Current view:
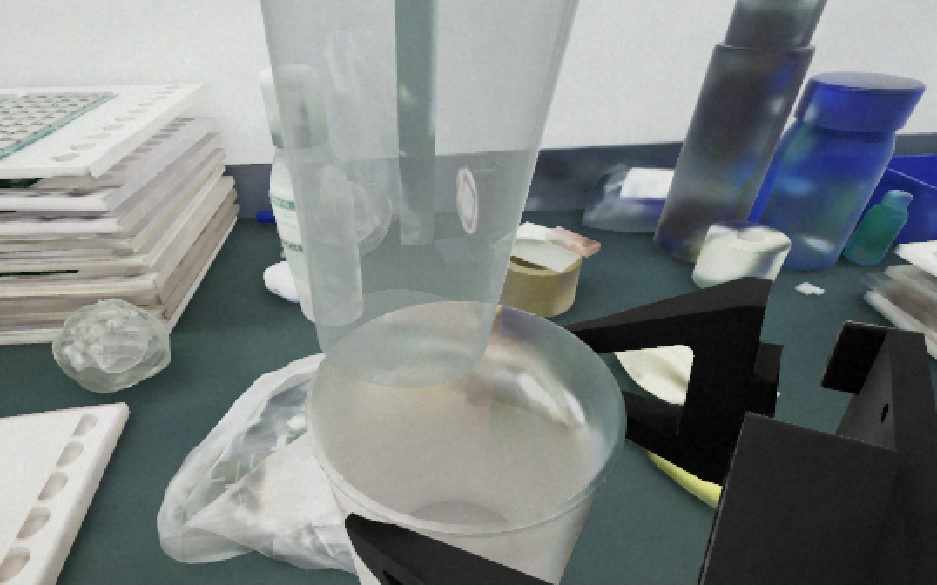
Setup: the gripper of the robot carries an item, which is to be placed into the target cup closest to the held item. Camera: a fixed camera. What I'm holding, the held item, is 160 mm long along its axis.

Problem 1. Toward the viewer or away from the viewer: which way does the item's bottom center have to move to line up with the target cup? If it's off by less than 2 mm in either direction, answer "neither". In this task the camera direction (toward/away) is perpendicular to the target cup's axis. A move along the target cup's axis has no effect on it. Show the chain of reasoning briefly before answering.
Bottom at [403, 331], target cup at [462, 387]
Gap along the axis ≈ 4.3 mm
Pushed straight in, it lands at [404, 342]
Its miss has a component of 46.1 px away from the viewer
Scale that way ≈ 2.21 px/mm
Offset = 46.1 / 2.21 = 20.9 mm
Answer: Toward

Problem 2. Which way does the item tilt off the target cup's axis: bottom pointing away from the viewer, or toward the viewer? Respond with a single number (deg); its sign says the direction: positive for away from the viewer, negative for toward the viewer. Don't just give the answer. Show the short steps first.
If it were straight, the item would be seen about 53° from end-on
It's seen about 55° from end-on
Its top leans 55 - 53 = 2° away from the viewer, so its bottom points toward the viewer
Answer: -2

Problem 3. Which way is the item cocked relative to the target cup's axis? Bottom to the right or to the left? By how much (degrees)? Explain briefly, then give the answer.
Bottom at [403, 331]
50 mm back along its center line: [411, 167]
If it were straight, that would be at [391, 169]
The difference has a component of 19.8 px to the right
At about 4.07 px/mm, that's 19.8 / 4.07 = 4.9 mm
Its top leans asin(4.9 / 50) = 6° that way, so its bottom points to the left
Answer: 6° left

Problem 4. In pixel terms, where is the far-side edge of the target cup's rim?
[454, 303]

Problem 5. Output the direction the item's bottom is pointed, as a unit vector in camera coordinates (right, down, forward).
[-0.07, 0.80, 0.59]

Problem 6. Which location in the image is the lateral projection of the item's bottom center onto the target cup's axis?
[462, 376]

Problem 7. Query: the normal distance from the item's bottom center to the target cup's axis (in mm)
26.8

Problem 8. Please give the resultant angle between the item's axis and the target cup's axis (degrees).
6
